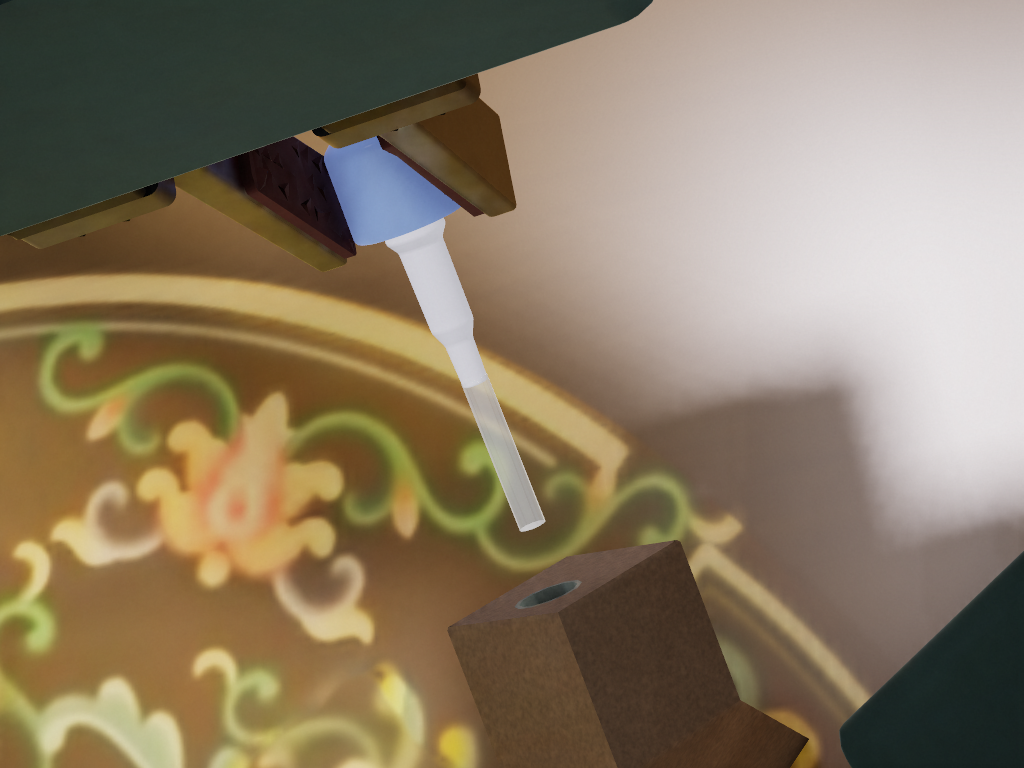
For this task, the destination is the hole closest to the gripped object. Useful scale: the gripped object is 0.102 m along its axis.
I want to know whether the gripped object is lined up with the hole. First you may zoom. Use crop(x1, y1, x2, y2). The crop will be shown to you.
crop(380, 270, 750, 640)
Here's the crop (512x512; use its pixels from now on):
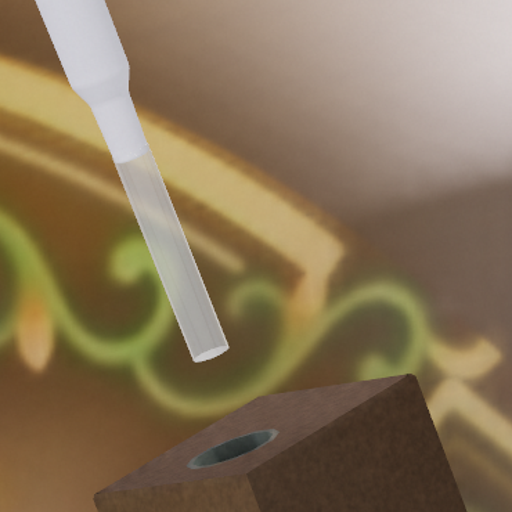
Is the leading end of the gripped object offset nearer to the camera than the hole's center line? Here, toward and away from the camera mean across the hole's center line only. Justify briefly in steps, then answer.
Leading end at (211, 353), hole at (232, 448)
Gap along the axis ≈ 14.1 mm
Pushed straight in, it lands at (251, 457)
Its miss has a component of 14.6 px nearer to the camera
Scale that way ≈ 1.61 px/mm
Offset = 14.6 / 1.61 = 9.1 mm
Final answer: yes
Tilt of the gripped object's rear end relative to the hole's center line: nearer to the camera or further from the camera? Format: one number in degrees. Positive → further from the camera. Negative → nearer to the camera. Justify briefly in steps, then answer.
If it were straight, the gripped object would be seen about 79° from end-on
It's seen about 77° from end-on
Its rear end leans 79 - 77 = 2° nearer to the camera, so its leading end points further from the camera
Final answer: -2
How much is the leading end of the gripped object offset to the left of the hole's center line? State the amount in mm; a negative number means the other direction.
-1.8
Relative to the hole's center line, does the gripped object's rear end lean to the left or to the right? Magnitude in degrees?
1° left
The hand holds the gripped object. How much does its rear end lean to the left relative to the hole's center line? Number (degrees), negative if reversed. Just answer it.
+1
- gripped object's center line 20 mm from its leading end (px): (153, 208)
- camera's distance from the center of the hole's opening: 69.8 cm
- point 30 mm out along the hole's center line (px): (149, 231)
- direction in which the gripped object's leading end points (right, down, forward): [0.36, 0.91, 0.19]
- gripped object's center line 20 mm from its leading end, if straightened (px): (154, 206)
